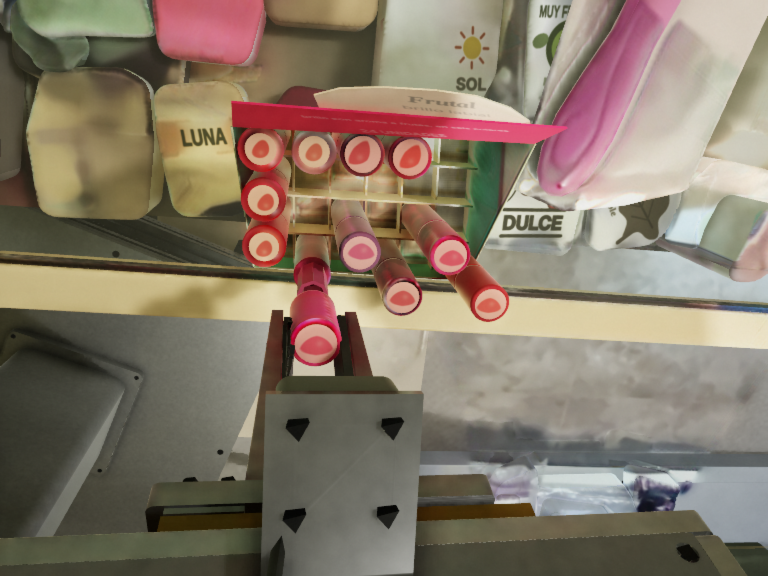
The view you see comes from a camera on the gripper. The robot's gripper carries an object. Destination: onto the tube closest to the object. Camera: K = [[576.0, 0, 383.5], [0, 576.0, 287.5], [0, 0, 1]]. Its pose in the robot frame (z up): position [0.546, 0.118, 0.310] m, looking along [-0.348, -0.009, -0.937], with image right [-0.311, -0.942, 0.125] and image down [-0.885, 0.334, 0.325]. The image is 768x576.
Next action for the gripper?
Shift the object 2.0 mm away from the viewer. Then guide it straight on.
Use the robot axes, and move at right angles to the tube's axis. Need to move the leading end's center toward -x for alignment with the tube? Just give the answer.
yes
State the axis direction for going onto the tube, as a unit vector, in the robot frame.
[0.00, 0.00, -1.00]
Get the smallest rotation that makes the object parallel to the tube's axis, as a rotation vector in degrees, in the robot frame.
[-2, 0, 0]
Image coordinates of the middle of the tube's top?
(312, 295)
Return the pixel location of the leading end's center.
(312, 311)
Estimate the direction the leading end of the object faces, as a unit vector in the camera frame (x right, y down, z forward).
[-0.15, -0.32, 0.94]
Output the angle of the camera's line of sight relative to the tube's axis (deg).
19.7
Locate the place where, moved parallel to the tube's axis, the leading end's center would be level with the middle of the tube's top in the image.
(312, 290)
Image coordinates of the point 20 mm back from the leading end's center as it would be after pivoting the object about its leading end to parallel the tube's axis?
(313, 332)
